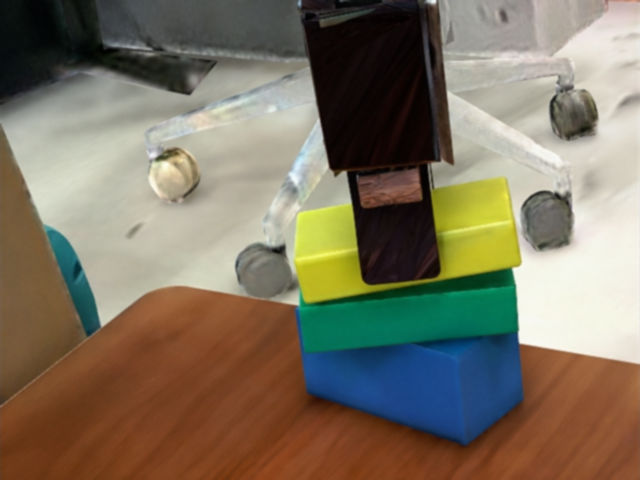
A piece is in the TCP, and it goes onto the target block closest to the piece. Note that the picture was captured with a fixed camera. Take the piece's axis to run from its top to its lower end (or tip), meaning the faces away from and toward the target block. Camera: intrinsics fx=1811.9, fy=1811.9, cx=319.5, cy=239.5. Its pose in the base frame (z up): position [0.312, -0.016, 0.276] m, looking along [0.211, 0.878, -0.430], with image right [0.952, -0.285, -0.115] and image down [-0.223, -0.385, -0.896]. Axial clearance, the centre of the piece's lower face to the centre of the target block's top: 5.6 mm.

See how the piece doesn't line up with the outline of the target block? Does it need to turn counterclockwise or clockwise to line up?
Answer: counterclockwise
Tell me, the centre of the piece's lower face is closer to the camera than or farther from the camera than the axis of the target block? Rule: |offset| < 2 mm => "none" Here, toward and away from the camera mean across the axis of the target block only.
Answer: closer
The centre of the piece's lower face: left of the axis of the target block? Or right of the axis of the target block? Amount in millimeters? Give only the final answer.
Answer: right, 2.2 mm
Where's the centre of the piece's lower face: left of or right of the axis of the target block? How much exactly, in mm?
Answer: right, 2.2 mm
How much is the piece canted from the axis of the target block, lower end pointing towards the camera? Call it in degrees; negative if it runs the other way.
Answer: -0.6
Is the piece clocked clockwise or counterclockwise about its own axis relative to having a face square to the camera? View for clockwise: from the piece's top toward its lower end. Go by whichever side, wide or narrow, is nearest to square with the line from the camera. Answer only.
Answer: clockwise
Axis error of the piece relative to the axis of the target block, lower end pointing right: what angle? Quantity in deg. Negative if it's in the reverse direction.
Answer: 5.3
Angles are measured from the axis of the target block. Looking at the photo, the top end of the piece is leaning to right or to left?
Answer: left
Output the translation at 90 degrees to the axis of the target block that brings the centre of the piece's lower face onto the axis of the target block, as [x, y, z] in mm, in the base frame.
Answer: [-0.8, 5.1, 0.0]
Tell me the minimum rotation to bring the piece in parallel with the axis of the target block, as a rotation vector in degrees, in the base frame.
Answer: [1, 5, 0]
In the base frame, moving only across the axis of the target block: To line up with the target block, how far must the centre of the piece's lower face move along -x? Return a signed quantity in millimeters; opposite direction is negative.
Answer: 0.8
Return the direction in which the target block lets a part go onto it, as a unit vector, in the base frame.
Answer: [0.00, 0.00, -1.00]
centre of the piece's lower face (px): (411, 262)
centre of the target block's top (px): (404, 274)
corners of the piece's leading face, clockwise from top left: (307, 257), (515, 220), (523, 268), (304, 306)
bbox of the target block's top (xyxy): [298, 241, 517, 308]
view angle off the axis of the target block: 63.2°
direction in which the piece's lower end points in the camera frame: [0.21, 0.88, 0.43]
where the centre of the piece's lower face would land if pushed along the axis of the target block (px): (413, 280)
